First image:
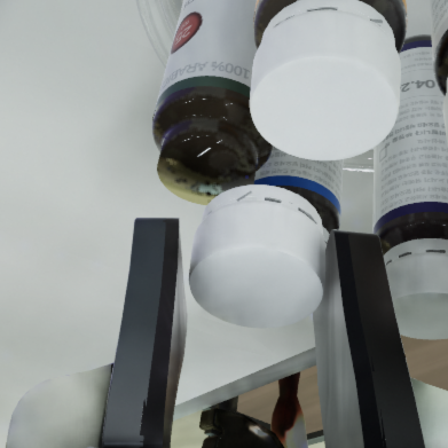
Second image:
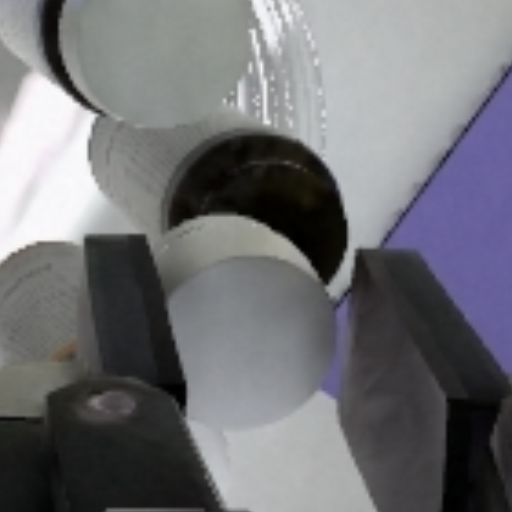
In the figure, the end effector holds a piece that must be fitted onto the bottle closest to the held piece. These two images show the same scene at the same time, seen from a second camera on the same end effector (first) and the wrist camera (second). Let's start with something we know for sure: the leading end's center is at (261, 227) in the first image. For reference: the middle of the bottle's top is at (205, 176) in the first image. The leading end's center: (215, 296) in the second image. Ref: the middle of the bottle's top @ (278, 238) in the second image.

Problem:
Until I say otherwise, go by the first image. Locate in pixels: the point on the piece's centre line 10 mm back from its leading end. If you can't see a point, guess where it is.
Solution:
(257, 274)
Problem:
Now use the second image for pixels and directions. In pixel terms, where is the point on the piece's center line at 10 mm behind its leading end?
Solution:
(236, 331)
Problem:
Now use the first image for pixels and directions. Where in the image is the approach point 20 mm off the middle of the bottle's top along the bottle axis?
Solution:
(187, 267)
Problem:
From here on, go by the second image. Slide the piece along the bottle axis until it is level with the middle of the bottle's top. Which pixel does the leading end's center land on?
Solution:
(188, 270)
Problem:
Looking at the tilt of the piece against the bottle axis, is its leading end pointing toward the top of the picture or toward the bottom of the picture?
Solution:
Up
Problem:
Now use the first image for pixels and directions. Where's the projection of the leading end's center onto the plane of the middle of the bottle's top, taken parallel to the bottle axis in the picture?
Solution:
(268, 171)
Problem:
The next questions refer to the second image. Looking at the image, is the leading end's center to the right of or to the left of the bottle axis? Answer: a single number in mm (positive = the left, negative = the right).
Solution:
11
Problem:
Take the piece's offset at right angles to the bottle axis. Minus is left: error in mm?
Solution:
-11 mm
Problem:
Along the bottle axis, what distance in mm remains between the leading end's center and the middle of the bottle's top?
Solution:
13 mm
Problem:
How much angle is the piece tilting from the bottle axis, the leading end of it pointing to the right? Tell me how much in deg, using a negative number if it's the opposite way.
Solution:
1
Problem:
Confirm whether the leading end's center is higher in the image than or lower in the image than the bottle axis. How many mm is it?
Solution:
4 mm lower
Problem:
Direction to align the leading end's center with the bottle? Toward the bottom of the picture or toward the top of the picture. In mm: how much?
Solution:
4 mm up
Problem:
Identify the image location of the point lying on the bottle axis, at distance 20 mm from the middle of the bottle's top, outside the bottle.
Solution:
(332, 278)
